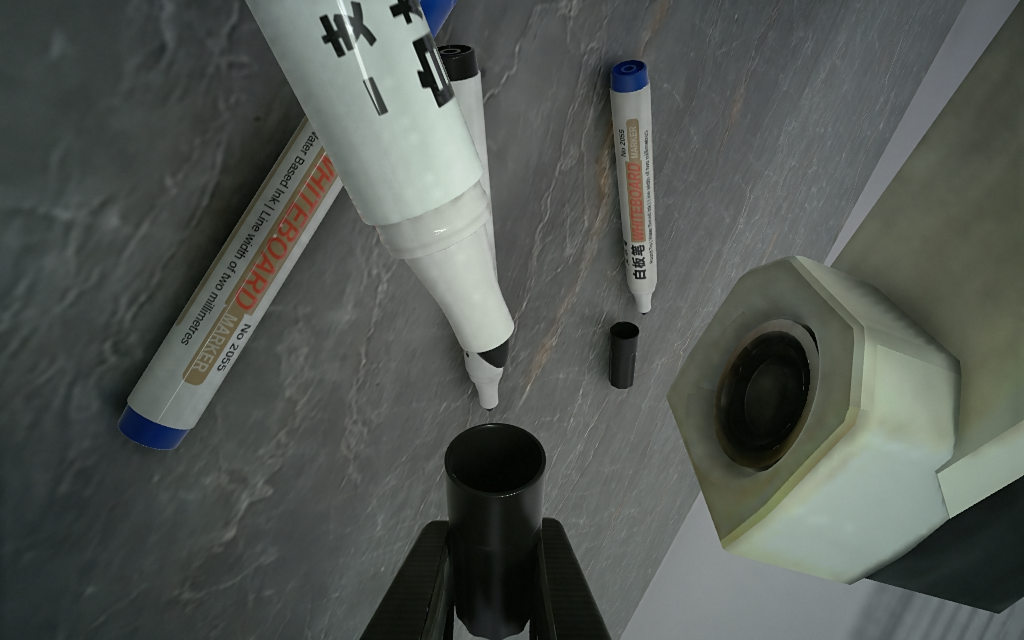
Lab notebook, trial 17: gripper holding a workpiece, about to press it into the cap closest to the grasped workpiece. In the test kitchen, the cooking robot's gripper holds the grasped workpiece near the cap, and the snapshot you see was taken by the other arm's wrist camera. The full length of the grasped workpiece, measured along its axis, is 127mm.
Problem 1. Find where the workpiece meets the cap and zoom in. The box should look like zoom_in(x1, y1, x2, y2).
zoom_in(220, 100, 710, 590)
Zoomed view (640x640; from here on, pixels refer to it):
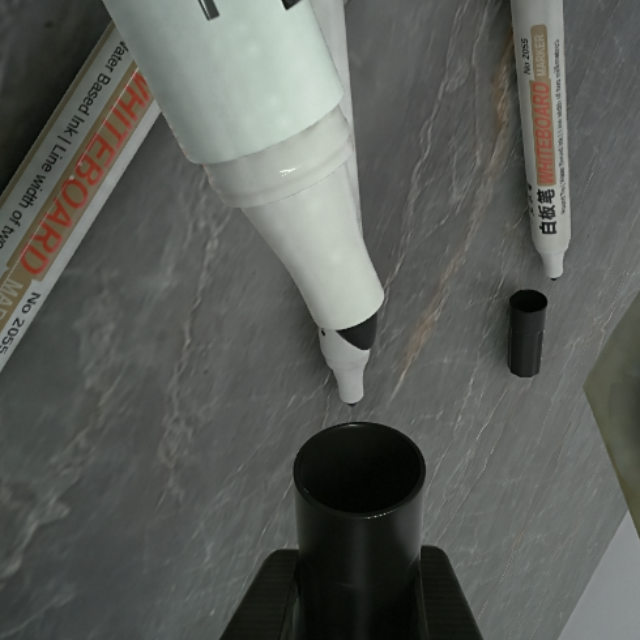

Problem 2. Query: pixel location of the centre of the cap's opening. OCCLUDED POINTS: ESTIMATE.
(359, 465)

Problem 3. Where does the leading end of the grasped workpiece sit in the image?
(368, 347)

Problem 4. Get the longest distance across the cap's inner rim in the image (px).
116

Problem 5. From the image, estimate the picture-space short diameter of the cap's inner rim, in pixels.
84

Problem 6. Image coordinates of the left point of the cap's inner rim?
(301, 465)

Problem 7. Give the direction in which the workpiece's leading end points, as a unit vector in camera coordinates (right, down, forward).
[0.34, 0.80, 0.50]

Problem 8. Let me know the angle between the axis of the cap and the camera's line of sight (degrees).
45

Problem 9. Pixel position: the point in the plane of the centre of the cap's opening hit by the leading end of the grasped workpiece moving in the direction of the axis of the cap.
(367, 464)

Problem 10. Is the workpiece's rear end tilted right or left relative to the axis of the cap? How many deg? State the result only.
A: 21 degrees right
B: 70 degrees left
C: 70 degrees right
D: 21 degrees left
D

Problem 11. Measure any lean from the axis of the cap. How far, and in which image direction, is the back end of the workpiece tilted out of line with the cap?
21° to the left
